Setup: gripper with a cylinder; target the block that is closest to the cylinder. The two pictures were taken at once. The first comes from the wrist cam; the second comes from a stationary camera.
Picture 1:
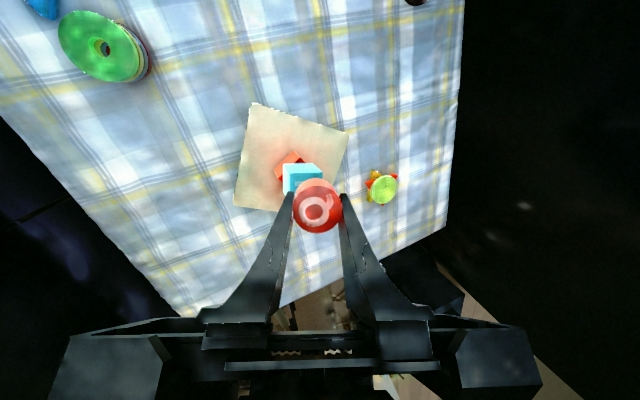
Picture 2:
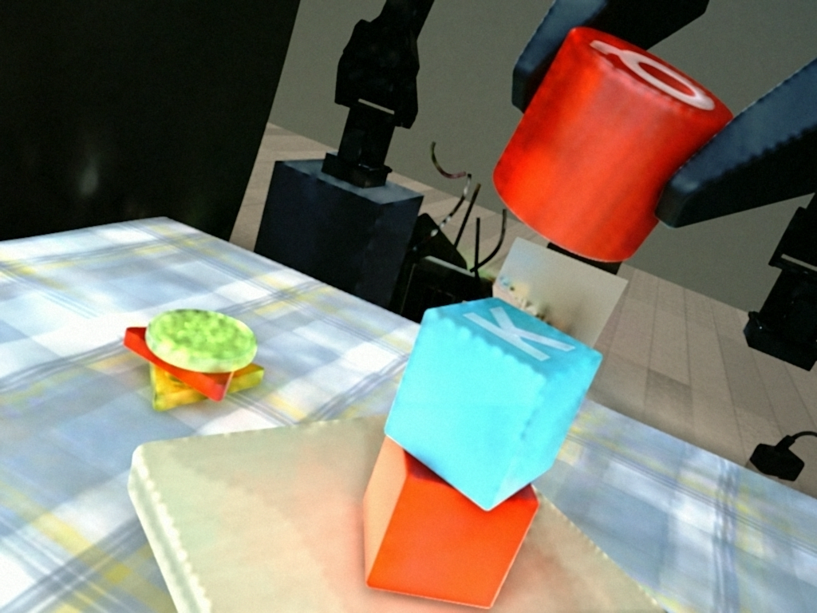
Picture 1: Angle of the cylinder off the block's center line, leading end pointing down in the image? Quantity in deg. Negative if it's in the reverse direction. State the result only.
+10
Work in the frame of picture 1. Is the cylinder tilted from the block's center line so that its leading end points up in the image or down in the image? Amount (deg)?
down, 10 deg
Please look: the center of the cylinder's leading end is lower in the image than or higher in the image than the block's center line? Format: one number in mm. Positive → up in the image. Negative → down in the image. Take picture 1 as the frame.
+3
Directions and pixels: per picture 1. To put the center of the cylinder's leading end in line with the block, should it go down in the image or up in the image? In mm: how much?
down, 3 mm
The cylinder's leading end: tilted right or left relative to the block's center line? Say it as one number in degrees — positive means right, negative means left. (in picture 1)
+14
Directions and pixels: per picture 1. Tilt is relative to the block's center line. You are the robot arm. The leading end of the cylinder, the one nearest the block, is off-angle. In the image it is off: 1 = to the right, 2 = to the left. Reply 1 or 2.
1
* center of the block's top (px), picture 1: (306, 189)
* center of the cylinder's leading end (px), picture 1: (315, 198)
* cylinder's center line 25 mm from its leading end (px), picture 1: (317, 209)
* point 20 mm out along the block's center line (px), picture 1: (313, 198)
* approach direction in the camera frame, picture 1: [-0.32, -0.41, 0.86]
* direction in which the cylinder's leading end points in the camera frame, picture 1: [-0.07, -0.26, 0.96]
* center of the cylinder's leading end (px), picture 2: (563, 210)
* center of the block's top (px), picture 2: (517, 332)
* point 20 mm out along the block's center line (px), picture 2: (554, 243)
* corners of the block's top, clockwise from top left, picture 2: (423, 307), (496, 294), (606, 354), (546, 381)
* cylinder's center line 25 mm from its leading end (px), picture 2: (642, 90)
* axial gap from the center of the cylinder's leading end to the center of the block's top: 27 mm
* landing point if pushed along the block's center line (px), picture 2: (512, 335)
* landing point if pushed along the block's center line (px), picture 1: (305, 185)
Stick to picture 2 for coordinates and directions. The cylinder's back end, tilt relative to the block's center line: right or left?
right
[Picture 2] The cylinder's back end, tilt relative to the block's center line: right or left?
right
